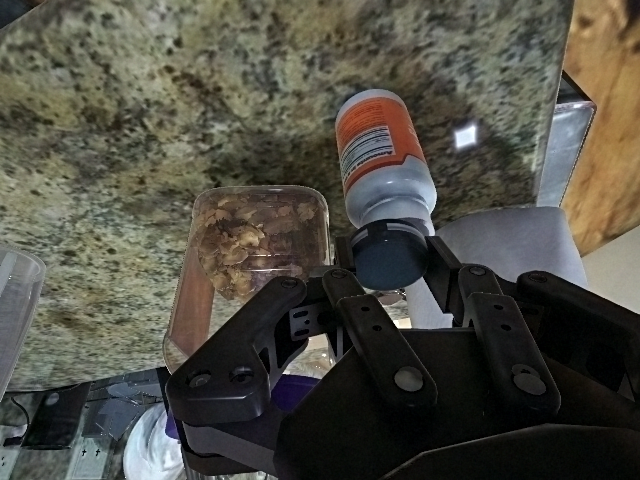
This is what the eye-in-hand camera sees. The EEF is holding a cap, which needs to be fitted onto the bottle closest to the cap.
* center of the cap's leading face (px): (385, 247)
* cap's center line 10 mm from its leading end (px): (388, 261)
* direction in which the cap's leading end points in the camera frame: [0.00, -0.70, 0.71]
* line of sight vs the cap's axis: 47 degrees
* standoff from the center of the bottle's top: 6 mm
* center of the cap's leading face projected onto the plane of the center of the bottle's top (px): (383, 237)
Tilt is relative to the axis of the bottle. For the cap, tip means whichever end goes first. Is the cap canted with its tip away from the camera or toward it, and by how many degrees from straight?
Tip away from the camera, 10°
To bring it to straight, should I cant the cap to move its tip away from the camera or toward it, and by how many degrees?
Tip toward the camera, 10°
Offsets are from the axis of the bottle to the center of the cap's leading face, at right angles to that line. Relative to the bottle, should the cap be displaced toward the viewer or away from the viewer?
Away from the viewer
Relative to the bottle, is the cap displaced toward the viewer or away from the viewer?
Toward the viewer
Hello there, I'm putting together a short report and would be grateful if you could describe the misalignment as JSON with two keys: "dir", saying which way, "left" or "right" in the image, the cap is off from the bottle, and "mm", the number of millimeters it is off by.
{"dir": "left", "mm": 8}
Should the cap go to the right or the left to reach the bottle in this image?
The right
